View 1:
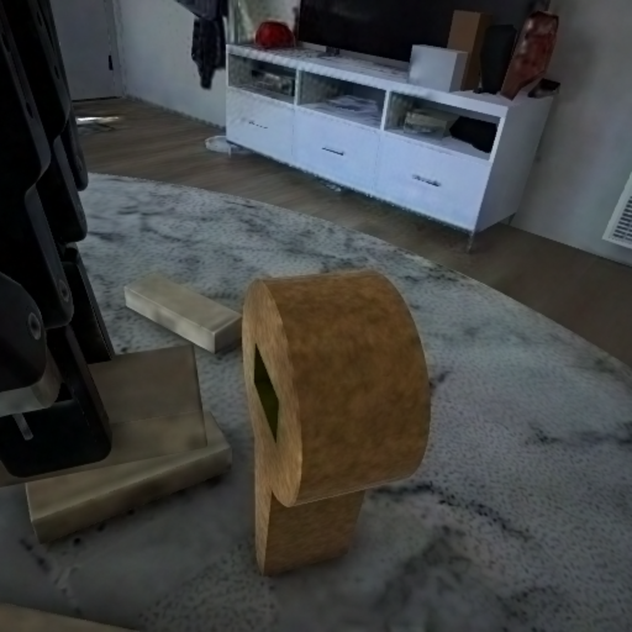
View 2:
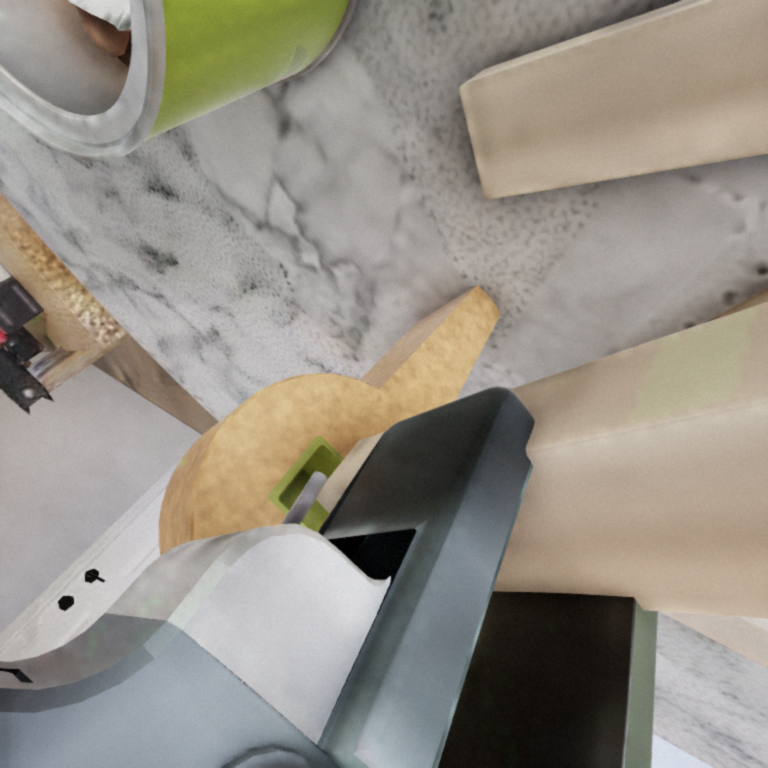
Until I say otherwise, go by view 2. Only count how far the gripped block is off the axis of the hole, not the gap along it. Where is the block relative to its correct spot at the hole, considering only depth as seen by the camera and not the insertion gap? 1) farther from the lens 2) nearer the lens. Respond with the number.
2

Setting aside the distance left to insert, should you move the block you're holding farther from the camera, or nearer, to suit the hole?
Farther

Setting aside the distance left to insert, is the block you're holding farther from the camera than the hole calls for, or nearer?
Nearer

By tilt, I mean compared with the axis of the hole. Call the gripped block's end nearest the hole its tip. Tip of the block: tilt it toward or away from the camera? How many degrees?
Away, 5°

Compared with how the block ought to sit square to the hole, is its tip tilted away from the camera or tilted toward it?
Toward it

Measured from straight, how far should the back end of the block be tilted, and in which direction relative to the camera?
5°, toward the camera

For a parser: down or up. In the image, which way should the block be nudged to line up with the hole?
up

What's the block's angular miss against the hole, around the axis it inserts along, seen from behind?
3 degrees clockwise

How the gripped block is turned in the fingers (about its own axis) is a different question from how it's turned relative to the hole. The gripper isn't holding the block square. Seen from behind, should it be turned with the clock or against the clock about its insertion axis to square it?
It should be turned against the clock.

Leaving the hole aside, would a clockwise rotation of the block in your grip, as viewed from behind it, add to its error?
Yes

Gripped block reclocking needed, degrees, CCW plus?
+2°
